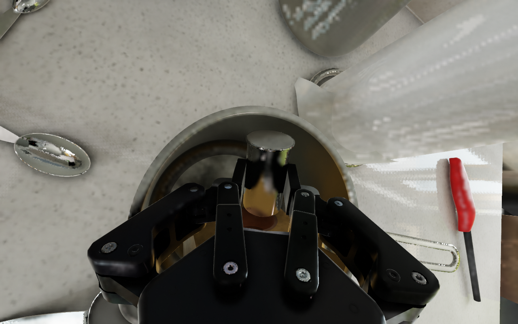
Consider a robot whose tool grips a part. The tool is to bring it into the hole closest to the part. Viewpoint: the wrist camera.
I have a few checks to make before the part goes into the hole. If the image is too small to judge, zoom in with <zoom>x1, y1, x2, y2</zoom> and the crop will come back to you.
<zoom>170, 100, 350, 280</zoom>
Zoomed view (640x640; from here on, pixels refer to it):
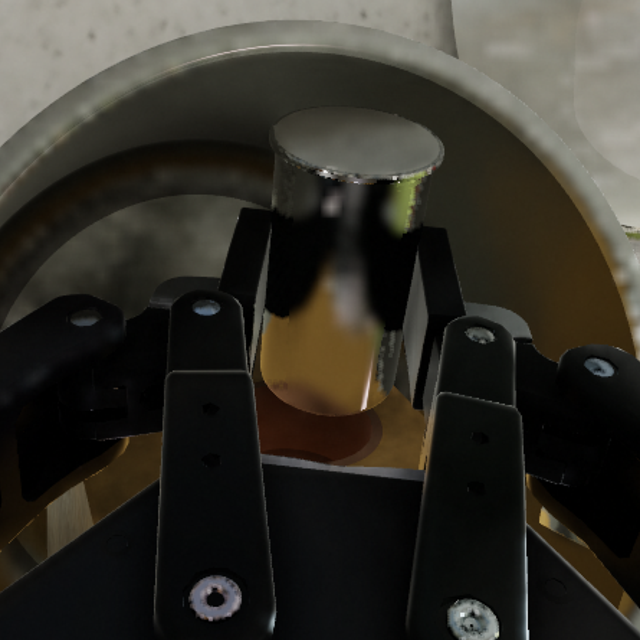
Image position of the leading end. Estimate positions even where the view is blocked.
(327, 370)
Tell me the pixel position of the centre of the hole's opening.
(300, 419)
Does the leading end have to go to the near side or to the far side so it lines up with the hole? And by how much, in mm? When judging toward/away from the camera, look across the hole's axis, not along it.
Near side, 8.3 mm
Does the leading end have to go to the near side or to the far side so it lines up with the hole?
Near side
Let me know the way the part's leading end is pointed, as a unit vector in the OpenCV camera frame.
[-0.09, 0.87, 0.49]
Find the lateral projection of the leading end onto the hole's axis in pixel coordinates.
(304, 385)
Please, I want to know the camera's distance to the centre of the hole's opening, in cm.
18.5 cm
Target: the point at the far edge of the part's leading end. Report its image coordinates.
(331, 329)
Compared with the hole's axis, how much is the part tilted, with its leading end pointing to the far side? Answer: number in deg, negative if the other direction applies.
12
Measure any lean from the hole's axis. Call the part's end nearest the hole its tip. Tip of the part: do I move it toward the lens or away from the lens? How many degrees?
Toward the lens, 12°
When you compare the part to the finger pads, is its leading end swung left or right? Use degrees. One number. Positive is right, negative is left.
0
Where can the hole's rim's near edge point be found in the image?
(294, 462)
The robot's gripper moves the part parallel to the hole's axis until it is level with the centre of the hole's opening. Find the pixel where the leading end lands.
(323, 403)
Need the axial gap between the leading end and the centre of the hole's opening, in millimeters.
8.9 mm
